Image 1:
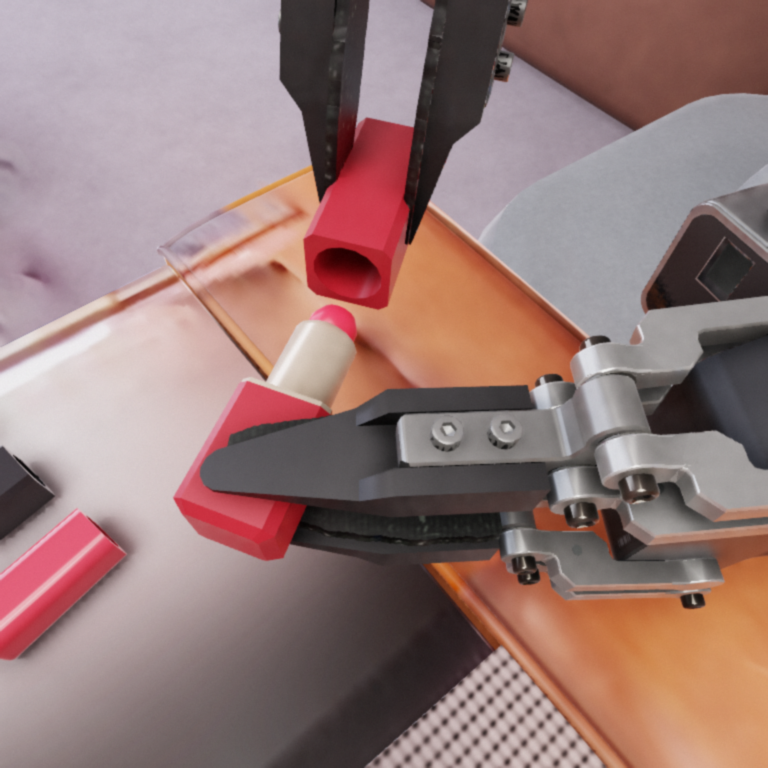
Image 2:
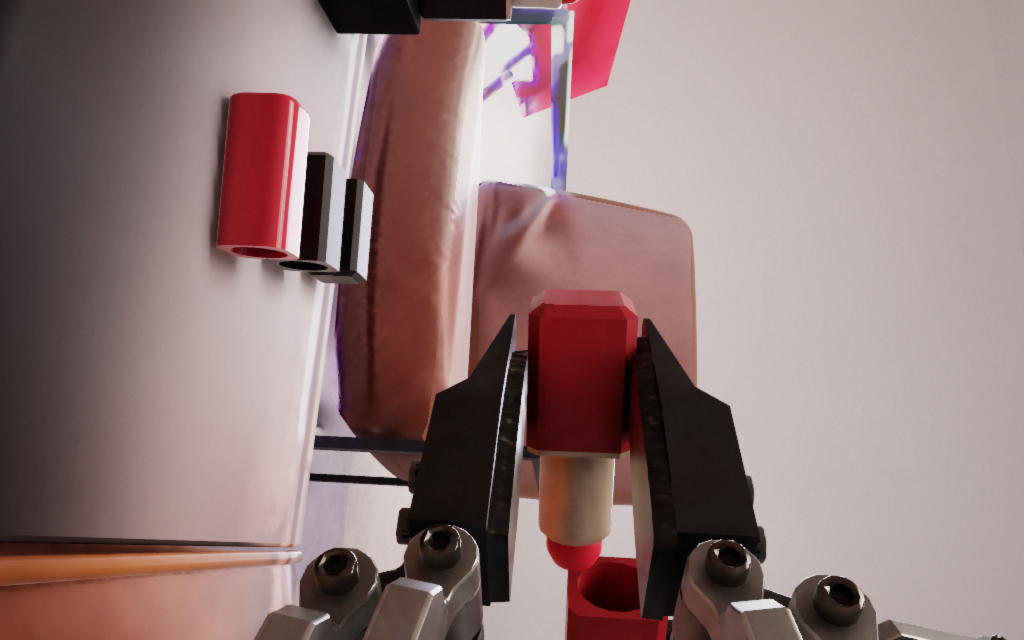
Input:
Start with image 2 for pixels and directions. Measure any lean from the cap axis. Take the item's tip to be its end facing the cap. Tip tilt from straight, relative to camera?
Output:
5° toward the camera.
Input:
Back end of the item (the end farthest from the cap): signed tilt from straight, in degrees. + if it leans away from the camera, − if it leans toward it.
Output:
5°
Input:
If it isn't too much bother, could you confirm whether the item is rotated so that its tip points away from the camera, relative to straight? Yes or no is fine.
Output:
No
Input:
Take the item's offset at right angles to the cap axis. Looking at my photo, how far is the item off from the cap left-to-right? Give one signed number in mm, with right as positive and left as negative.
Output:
-9.3 mm
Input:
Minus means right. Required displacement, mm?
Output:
-9.3 mm
